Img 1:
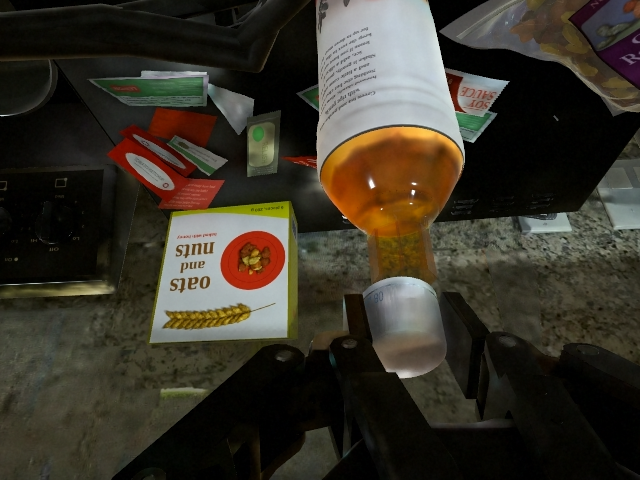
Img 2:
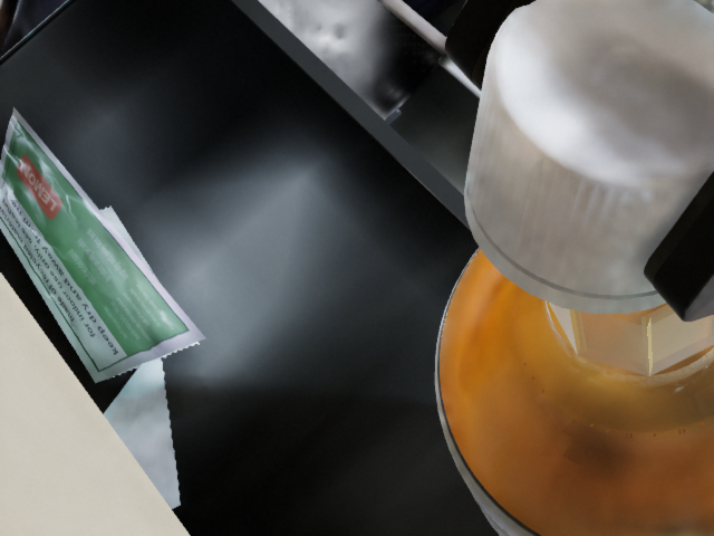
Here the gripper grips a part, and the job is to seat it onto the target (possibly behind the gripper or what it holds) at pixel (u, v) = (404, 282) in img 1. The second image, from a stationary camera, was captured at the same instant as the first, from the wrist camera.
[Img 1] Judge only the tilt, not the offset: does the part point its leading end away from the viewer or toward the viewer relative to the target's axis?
away
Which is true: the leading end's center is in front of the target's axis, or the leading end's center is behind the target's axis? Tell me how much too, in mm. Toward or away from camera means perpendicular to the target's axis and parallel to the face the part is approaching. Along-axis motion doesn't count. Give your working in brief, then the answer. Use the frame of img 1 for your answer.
Img 1: leading end at (397, 303), target at (404, 282)
Img 2: leading end at (591, 208), target at (636, 227)
Let g be the gap along the axis, d the offset away from img 1's camera, and s the offset to the right in img 1
s ≈ -3.9 mm
In img 1 it looks 8.1 mm out along the axis: 0.91 g + 0.41 d = 8.1
In img 2 it looks 2.5 mm out along the axis: 0.36 g - 0.71 d - 0.6 s = 2.5
Solving: g = 7.3 mm, d = 3.5 mm
=> 3.5 mm behind
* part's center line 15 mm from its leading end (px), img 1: (402, 334)
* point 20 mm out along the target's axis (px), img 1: (411, 331)
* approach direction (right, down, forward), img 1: [-0.04, -0.86, 0.51]
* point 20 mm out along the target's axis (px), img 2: (634, 163)
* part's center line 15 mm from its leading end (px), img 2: (615, 129)
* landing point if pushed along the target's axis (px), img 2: (593, 230)
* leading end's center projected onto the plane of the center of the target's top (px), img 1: (395, 286)
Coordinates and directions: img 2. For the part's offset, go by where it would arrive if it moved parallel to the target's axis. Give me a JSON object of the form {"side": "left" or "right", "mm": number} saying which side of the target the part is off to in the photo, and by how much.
{"side": "left", "mm": 5.2}
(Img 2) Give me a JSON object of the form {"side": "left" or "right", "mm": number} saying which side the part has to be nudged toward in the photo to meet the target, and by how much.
{"side": "right", "mm": 5.2}
